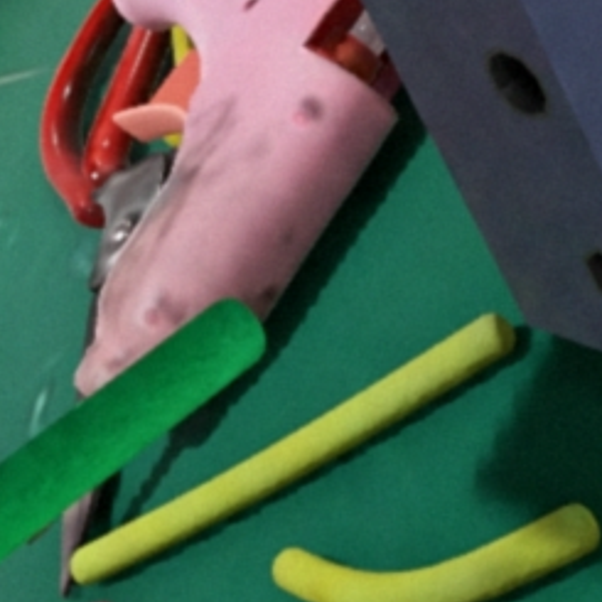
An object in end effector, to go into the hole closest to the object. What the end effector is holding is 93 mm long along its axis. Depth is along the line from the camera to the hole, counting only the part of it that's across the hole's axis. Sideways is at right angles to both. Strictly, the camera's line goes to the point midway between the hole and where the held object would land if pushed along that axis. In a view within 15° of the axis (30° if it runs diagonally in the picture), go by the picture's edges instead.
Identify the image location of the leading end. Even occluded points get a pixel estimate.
(251, 318)

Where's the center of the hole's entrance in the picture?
(517, 84)

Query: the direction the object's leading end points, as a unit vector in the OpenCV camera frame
[0.75, -0.53, 0.41]

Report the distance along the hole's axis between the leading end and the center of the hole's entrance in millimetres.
34.5 mm

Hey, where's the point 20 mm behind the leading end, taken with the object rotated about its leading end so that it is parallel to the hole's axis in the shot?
(63, 465)

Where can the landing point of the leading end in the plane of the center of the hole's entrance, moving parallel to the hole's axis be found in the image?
(527, 103)

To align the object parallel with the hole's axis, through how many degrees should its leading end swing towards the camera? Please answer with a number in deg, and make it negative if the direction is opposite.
1

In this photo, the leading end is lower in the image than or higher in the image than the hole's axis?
lower
